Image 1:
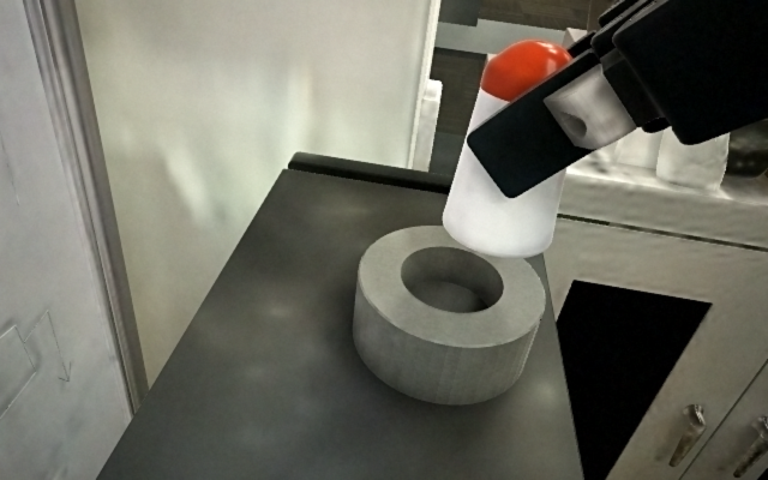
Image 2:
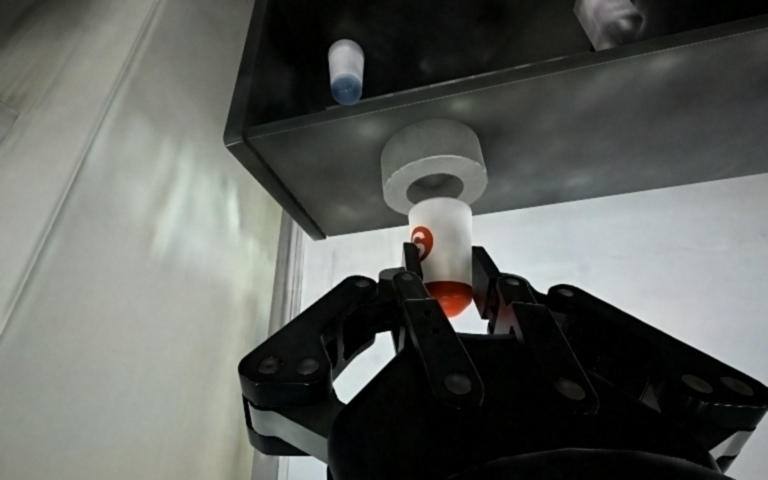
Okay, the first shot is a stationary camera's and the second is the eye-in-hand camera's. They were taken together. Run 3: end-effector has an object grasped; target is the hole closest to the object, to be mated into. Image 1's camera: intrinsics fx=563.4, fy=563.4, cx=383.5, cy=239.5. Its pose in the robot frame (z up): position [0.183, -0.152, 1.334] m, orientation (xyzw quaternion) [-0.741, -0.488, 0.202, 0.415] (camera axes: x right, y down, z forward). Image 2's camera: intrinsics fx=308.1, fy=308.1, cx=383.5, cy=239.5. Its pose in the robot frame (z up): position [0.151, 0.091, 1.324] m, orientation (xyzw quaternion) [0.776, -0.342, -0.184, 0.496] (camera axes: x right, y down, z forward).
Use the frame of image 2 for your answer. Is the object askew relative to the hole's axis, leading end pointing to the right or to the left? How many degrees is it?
5.1° right

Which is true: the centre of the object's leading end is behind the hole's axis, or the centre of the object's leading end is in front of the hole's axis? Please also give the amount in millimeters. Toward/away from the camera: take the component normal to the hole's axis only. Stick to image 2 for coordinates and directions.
10.5 mm in front

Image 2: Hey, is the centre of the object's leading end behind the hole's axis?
No
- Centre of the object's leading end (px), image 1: (495, 231)
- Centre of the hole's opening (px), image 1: (451, 277)
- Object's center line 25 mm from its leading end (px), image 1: (513, 160)
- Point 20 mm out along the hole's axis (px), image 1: (462, 230)
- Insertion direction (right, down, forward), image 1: [-0.10, 0.81, 0.57]
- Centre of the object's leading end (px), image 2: (439, 212)
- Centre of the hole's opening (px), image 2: (434, 191)
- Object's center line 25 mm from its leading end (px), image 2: (441, 252)
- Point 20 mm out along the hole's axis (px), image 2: (438, 218)
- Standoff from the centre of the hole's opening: 22.0 mm
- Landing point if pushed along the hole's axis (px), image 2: (434, 181)
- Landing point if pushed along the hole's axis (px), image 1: (481, 283)
